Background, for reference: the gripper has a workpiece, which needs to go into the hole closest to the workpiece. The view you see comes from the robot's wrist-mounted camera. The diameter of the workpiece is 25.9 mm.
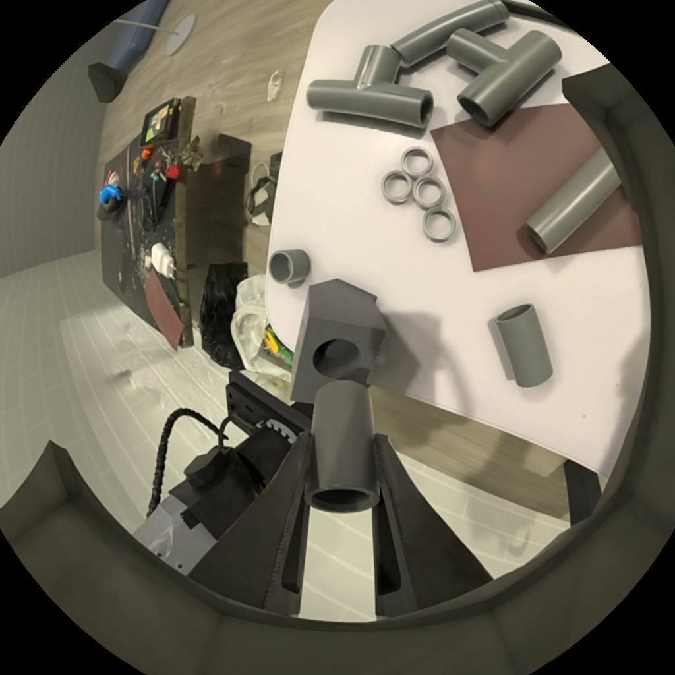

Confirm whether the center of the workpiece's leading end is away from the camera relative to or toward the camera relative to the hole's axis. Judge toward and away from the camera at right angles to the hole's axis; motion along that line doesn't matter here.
toward

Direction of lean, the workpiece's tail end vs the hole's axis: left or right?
left

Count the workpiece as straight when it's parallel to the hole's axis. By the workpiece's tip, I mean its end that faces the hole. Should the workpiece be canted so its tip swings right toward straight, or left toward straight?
Left

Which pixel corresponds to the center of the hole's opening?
(337, 359)

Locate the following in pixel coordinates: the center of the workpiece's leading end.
(343, 400)

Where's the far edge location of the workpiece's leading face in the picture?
(346, 417)

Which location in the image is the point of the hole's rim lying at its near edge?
(333, 339)

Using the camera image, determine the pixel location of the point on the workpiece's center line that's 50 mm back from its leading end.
(341, 501)

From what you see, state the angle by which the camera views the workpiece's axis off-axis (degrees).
45.9°

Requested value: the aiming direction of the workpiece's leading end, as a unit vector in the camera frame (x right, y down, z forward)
[0.02, -0.54, 0.84]

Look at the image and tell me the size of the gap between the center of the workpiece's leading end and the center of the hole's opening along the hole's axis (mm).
34.0 mm

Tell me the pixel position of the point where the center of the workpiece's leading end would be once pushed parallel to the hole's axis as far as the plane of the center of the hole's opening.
(336, 357)

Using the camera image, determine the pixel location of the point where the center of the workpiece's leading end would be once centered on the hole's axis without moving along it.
(343, 402)
